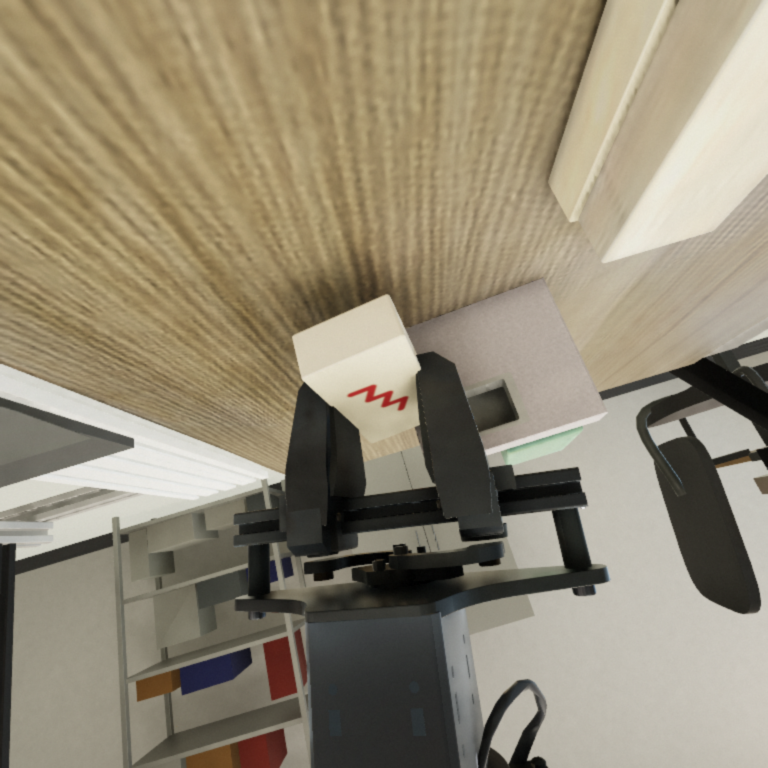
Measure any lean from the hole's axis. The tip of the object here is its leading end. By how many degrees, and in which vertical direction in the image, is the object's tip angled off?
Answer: 8° down
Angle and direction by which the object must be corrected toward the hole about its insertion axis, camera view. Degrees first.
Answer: 4° clockwise
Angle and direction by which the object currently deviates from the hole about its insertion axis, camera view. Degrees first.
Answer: 4° counterclockwise
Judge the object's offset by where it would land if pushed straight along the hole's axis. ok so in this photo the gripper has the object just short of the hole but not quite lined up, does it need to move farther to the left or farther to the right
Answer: farther to the right
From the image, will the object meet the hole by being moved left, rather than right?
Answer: No
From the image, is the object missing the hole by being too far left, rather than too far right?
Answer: Yes
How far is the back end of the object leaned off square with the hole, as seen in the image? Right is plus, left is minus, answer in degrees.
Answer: -2°
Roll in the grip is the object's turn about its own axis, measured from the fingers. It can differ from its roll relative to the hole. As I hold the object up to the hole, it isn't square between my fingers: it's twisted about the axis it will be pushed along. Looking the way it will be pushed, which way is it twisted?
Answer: Counterclockwise
